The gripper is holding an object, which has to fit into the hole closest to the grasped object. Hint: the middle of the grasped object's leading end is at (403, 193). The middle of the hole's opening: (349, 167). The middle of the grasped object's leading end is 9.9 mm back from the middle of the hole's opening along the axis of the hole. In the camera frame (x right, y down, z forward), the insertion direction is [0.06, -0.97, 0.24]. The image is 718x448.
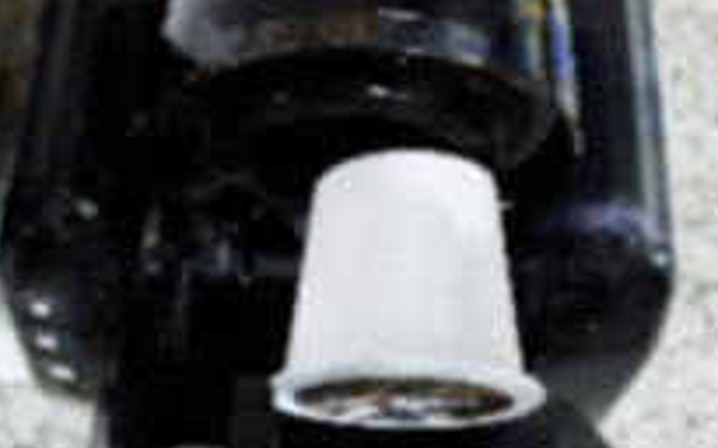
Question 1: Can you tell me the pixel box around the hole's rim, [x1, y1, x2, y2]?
[242, 114, 459, 209]
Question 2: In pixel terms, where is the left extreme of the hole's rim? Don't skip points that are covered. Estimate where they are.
(242, 165)
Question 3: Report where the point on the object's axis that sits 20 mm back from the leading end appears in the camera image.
(402, 286)
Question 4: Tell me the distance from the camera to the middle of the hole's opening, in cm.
19.3 cm
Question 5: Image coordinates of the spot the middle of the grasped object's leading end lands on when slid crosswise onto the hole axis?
(347, 210)
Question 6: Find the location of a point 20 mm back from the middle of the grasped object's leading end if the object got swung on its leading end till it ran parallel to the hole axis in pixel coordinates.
(401, 287)
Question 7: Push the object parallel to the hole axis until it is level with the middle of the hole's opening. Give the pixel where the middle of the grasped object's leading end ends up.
(404, 148)
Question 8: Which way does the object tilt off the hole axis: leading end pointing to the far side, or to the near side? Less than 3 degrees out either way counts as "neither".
neither
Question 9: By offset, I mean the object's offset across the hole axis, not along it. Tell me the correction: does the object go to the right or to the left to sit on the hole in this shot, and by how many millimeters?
To the left, 12 millimeters
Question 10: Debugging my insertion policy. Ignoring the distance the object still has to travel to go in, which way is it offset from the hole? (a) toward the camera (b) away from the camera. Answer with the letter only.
a
